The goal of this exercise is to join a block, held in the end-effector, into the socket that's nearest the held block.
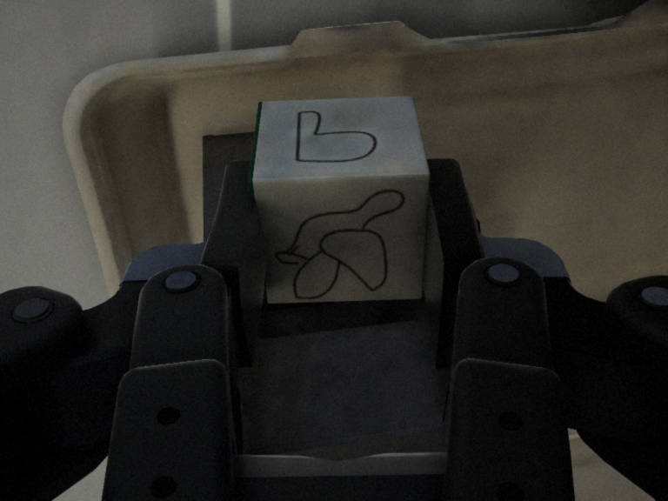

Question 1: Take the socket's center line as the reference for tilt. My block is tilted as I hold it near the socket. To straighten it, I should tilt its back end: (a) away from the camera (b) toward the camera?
a
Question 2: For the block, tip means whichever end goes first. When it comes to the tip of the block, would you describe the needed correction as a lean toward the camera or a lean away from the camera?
Toward
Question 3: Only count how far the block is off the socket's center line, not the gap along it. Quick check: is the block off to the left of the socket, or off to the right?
It's off to the right.
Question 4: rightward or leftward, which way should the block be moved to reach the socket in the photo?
leftward
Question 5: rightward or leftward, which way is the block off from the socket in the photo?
rightward
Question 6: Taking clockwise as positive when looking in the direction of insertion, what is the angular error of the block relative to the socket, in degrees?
9°
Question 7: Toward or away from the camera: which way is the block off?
Away from the camera
